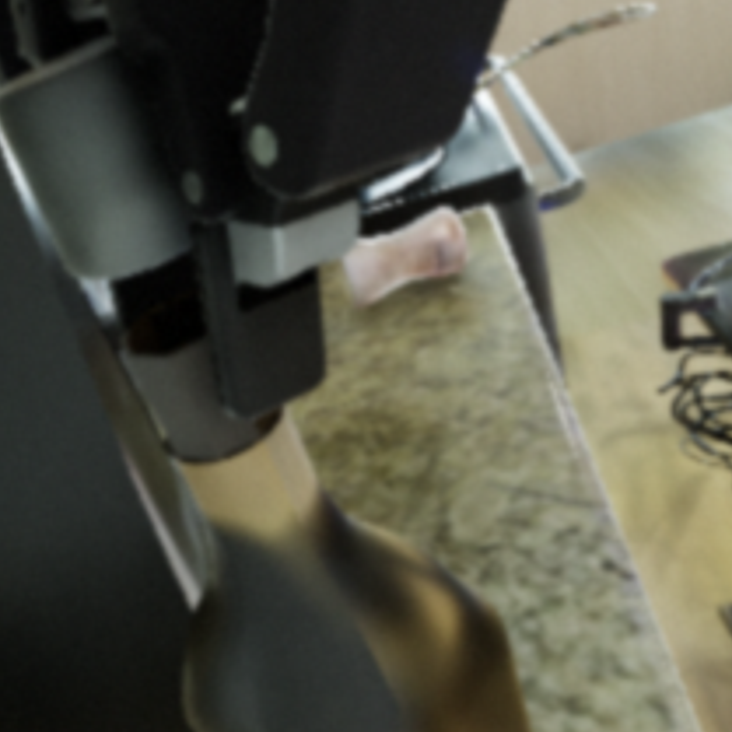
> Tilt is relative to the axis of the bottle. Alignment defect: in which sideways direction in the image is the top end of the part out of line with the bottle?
Right
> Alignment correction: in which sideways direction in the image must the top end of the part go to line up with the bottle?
Left
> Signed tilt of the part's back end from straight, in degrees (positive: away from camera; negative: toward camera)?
-2.6°
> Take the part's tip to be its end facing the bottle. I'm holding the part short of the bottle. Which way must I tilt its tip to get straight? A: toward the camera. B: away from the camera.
A
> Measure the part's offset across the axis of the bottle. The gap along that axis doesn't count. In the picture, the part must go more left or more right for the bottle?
More left
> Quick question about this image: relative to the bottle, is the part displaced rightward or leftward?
It's displaced rightward.
